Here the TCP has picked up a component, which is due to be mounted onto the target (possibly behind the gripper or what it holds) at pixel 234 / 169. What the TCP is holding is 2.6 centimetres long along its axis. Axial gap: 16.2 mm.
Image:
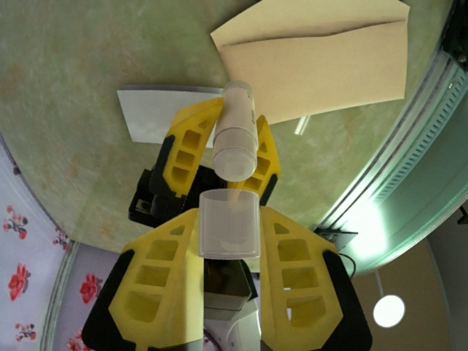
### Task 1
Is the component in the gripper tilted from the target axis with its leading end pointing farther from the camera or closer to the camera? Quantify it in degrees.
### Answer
Closer, 26°
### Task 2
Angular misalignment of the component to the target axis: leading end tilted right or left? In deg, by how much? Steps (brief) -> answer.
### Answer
Leading end at [229, 195]
20 mm back along its center line: [229, 242]
If it were straight, that would be at [227, 237]
The difference has a component of 1.4 px right
At about 2.52 px/mm, that's 1.4 / 2.52 = 0.6 mm
Its back end leans asin(0.6 / 20) = 2° that way, so its leading end points left
Answer: Left, 2°
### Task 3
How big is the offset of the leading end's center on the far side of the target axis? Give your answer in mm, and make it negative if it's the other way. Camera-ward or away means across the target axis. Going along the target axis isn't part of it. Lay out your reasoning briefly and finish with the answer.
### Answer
Leading end at [229, 195], target at [234, 169]
Gap along the axis ≈ 16.2 mm
Pushed straight on, it lands at [230, 169]
Its miss has a component of 0.3 px farther from the camera
Scale that way ≈ 1.47 px/mm
Offset = 0.3 / 1.47 = 0.2 mm
Answer: 0.2
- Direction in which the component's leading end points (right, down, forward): [0.00, -0.95, 0.31]
